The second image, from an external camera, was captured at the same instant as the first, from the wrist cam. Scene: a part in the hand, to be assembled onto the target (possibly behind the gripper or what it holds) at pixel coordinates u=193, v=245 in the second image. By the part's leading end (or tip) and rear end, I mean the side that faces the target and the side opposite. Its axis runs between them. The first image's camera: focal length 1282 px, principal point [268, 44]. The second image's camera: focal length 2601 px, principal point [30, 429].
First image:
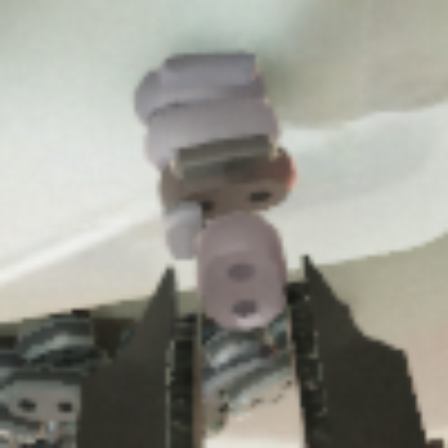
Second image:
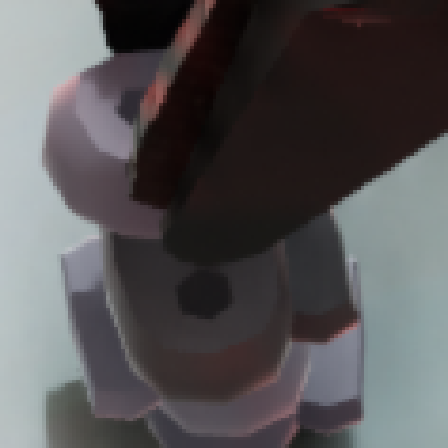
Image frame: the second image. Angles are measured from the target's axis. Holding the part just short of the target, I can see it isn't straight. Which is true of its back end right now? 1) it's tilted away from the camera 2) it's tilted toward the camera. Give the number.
1

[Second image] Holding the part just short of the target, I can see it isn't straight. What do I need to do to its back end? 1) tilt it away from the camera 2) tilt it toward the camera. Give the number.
2

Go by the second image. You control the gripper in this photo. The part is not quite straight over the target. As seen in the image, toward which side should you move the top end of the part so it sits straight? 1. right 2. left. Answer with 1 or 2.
2

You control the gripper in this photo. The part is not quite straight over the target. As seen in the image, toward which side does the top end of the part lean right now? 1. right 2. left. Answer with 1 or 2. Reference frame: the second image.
1

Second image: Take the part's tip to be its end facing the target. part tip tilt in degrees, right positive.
-15.1
